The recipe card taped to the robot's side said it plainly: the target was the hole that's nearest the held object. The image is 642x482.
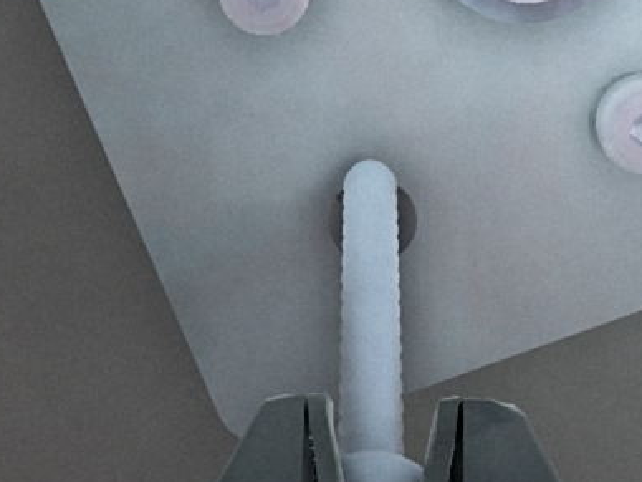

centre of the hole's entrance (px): (372, 221)
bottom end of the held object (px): (370, 179)
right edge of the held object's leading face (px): (396, 178)
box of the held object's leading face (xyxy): [343, 155, 396, 202]
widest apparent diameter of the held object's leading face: 53 px
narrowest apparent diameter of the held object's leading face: 47 px
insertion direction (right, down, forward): [-0.04, -0.20, 0.98]
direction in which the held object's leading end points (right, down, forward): [-0.03, -0.35, 0.94]
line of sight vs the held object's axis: 28 degrees
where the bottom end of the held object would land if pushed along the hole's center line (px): (369, 171)
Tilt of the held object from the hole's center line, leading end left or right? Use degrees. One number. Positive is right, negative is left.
1
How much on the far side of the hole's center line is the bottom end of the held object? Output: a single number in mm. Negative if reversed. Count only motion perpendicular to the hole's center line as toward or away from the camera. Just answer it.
-3.5
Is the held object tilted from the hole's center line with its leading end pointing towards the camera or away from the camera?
towards
